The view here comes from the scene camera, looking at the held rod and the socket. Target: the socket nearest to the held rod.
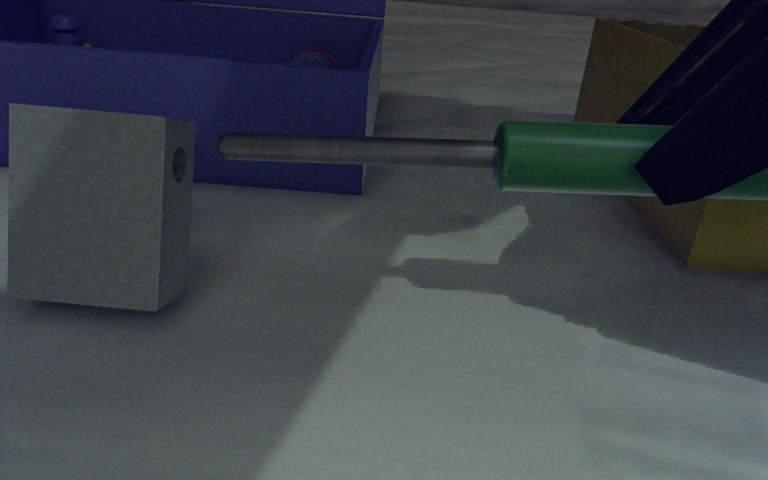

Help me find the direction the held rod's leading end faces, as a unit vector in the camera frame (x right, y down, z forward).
[-1.00, -0.04, 0.03]
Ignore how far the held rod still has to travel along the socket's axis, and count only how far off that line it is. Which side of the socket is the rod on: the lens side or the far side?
the lens side
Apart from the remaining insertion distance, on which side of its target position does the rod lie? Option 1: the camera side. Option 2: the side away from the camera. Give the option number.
1
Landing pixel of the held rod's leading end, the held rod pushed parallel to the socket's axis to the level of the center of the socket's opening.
(176, 141)
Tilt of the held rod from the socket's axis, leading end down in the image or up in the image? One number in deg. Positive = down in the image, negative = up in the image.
3
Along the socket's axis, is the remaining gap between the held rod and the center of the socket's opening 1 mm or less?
no
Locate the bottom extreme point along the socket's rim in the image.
(178, 182)
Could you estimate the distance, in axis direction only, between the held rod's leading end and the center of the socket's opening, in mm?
9.3 mm
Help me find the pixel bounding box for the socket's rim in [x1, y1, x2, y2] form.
[172, 146, 186, 182]
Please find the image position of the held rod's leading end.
(218, 145)
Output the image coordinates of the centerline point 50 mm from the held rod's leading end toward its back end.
(449, 153)
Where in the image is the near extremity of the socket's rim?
(172, 164)
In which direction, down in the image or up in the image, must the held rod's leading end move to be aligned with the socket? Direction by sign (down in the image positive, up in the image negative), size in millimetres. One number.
4.9
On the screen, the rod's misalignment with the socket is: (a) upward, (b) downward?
(a) upward
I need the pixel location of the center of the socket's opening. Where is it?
(179, 164)
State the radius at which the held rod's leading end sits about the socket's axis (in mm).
5.5 mm
